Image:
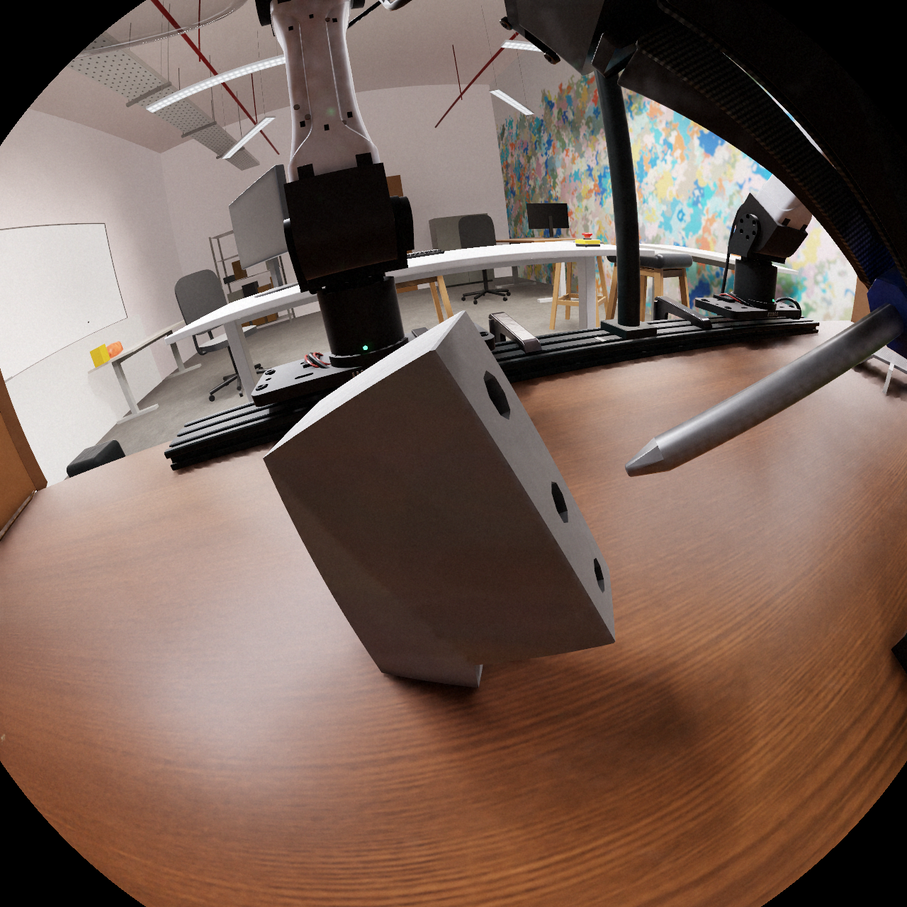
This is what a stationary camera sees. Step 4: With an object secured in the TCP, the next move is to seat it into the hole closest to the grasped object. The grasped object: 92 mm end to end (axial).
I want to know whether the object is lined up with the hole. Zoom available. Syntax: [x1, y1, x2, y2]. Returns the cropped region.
[470, 330, 800, 660]
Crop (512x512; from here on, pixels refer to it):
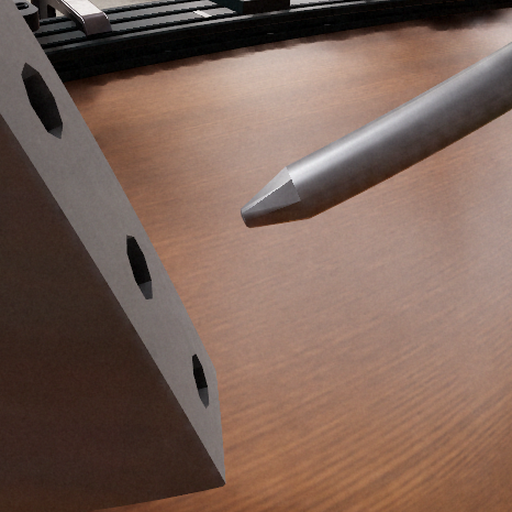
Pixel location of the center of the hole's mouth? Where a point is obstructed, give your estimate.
(139, 267)
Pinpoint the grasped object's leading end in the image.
(243, 219)
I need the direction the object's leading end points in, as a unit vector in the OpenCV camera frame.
[-0.76, 0.43, 0.48]
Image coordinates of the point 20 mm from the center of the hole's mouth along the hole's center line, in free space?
(280, 215)
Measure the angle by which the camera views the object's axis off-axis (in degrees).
84
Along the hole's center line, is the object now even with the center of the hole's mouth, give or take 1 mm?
No
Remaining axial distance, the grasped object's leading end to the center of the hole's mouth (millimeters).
15.5 mm
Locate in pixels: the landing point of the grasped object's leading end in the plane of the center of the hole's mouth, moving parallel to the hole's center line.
(129, 260)
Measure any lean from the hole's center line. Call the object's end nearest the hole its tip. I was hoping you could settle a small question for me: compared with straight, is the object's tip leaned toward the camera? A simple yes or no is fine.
No
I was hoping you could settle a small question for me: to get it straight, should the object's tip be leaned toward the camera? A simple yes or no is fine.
Yes
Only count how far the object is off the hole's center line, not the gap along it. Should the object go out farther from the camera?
Yes
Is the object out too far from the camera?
No
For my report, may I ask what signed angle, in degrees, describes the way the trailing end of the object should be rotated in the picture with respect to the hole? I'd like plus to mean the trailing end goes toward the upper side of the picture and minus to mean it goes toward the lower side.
-5°
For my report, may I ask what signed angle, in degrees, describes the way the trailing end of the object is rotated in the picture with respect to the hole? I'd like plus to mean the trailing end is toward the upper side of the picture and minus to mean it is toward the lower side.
+5°
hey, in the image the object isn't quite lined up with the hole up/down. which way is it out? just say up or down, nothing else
up
